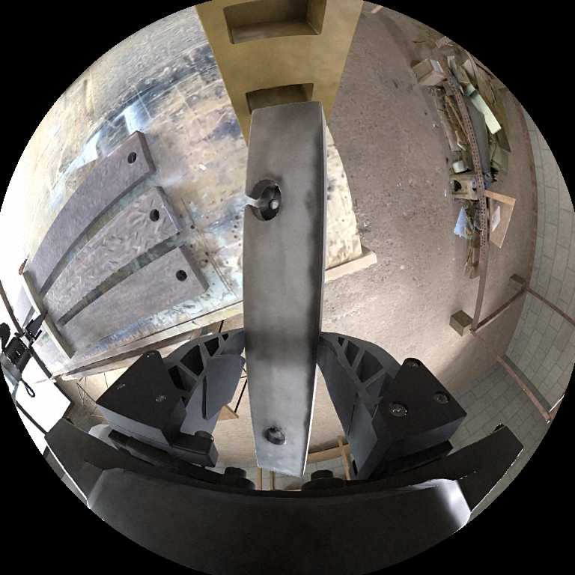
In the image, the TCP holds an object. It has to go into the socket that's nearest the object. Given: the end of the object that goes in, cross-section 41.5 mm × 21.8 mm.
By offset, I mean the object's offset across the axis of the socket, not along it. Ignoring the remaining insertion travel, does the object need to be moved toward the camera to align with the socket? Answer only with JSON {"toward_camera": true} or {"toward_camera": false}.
{"toward_camera": false}

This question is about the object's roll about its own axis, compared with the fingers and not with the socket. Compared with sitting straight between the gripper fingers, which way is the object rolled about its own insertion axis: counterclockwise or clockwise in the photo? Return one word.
counterclockwise

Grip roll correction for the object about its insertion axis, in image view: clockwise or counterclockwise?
clockwise

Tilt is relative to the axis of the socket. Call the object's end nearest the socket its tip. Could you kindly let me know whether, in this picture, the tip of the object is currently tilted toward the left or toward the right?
The tip is tilted toward the right.

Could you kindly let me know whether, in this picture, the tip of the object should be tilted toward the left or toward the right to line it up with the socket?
The tip should be tilted toward the left.

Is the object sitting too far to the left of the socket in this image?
No

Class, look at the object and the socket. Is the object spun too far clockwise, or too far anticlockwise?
anticlockwise
